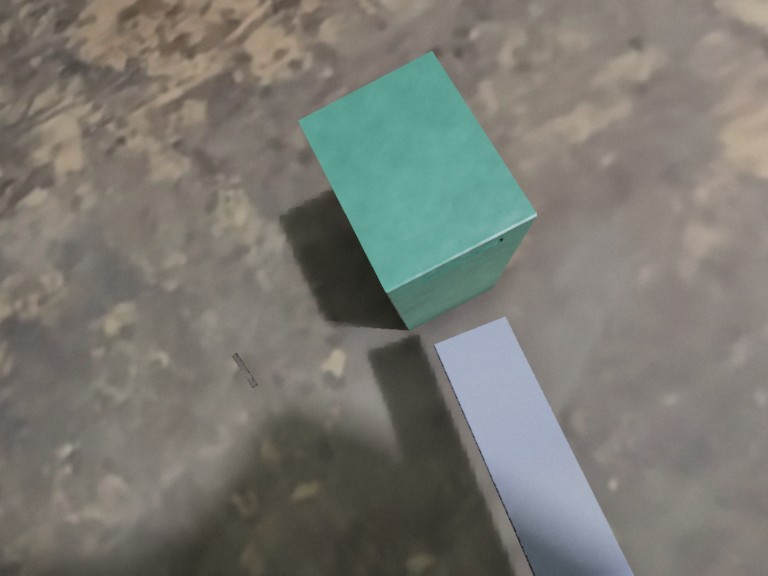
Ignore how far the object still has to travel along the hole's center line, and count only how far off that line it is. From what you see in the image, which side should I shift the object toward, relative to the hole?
The right

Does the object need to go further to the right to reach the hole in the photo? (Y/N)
Y

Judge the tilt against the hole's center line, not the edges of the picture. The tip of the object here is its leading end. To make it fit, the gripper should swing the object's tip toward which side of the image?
Left

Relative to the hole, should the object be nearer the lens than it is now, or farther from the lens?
Nearer

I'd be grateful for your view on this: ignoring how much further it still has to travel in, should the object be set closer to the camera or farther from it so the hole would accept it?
closer

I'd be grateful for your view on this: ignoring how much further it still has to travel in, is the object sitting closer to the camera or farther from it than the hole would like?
farther

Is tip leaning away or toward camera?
away

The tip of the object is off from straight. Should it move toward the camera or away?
toward
